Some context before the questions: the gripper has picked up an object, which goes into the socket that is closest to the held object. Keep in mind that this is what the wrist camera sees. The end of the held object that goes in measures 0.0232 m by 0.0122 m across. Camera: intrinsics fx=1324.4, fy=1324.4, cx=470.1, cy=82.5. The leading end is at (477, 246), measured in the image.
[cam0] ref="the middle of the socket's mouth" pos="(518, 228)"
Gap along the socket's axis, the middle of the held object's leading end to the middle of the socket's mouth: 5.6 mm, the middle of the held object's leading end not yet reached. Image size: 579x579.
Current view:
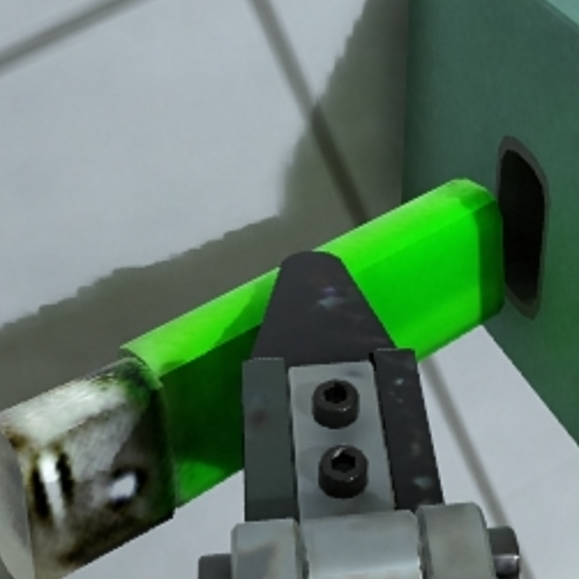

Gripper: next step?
Swing the object's back end 11 degrees toward the top of the picture and 13 degrees away from the viewer, pivoting on its leading end. Roll it 6 degrees clockwise, as seen from its back end. Move the object 1 mm toward the top of the picture and 5 mm toward the viewer. Then push it straight in.
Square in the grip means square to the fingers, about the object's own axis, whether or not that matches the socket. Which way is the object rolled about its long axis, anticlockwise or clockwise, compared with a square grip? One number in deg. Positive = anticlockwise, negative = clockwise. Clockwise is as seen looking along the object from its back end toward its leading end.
8
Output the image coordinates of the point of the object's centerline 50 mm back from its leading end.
(214, 384)
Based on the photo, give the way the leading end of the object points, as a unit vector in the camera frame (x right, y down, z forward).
[0.72, -0.30, 0.62]
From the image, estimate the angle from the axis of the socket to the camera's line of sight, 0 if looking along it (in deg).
64 degrees
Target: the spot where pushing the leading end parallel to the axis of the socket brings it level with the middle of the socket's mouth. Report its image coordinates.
(507, 239)
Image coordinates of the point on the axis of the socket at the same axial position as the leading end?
(487, 235)
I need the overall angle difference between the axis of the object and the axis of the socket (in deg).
17 degrees
